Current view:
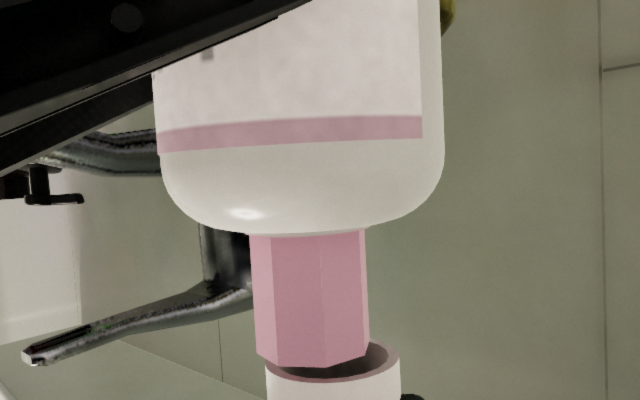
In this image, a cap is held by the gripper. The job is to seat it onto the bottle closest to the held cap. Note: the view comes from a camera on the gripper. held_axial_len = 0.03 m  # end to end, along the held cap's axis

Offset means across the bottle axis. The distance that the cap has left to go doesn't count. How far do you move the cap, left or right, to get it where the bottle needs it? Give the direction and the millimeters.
3 mm left

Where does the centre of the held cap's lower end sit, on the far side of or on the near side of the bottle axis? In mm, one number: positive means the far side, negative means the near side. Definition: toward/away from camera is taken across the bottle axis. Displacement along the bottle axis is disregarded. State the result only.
8

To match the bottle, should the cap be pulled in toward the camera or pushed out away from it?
Pulled in

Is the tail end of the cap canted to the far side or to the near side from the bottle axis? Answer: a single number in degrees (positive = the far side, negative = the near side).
-1

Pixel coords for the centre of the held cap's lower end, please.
(331, 356)

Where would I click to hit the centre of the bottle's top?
(314, 346)

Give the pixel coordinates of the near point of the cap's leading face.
(334, 382)

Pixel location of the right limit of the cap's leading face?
(398, 352)

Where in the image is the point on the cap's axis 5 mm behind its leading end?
(333, 384)

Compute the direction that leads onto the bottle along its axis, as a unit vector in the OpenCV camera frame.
[-0.06, -1.00, -0.07]

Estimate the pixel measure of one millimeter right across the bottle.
6.2

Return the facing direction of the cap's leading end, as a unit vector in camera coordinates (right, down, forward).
[-0.06, -1.00, -0.05]

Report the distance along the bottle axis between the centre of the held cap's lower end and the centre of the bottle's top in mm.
5 mm

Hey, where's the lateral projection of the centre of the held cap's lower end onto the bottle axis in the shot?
(316, 374)

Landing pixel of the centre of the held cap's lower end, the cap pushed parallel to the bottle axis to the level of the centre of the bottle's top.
(330, 330)

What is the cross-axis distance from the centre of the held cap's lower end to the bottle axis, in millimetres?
8
